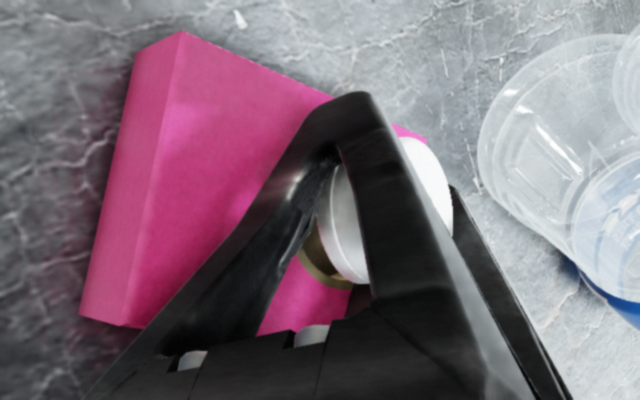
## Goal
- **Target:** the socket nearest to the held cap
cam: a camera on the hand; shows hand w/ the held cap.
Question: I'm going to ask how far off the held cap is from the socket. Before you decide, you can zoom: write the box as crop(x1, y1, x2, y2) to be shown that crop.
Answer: crop(160, 70, 470, 380)
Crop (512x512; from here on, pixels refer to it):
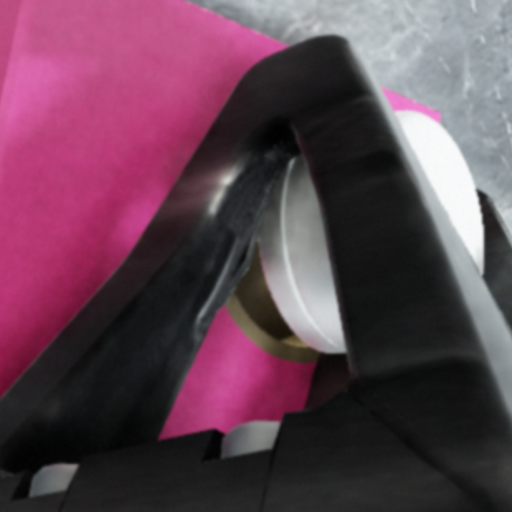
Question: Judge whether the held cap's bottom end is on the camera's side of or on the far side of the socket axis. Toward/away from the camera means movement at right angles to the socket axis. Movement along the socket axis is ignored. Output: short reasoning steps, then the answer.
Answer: Leading end at (325, 240), socket at (310, 235)
Gap along the axis ≈ 10.4 mm
Pushed straight in, it lands at (274, 241)
Its miss has a component of 35.8 px towards the camera
Scale that way ≈ 5.35 px/mm
Offset = 35.8 / 5.35 = 6.7 mm
So: camera's side
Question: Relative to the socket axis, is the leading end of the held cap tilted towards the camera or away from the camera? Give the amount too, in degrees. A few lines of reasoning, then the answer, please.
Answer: Leading end at (325, 240)
10 mm back along its center line: (390, 230)
If it were straight, that would be at (379, 238)
The difference has a component of 13.3 px away from the camera
At about 5.58 px/mm, that's 13.3 / 5.58 = 2.4 mm
Its rear end leans asin(2.4 / 10) = 14° that way, so its leading end points towards the camera
So: towards, 14°
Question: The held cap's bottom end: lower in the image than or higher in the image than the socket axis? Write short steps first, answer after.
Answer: Leading end at (325, 240), socket at (310, 235)
Gap along the axis ≈ 10.4 mm
Pushed straight in, it lands at (274, 241)
Its miss has a component of 4.4 px down in the image
Scale that way ≈ 7.06 px/mm
Offset = 4.4 / 7.06 = 0.6 mm
So: lower
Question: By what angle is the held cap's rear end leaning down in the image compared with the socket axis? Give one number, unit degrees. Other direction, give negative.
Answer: -5
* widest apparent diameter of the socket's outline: 221 px
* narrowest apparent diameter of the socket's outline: 165 px
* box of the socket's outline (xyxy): [222, 125, 387, 346]
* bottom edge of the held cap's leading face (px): (337, 353)
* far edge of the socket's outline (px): (387, 233)
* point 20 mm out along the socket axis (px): (413, 232)
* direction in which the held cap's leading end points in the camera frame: [-0.79, 0.13, 0.59]
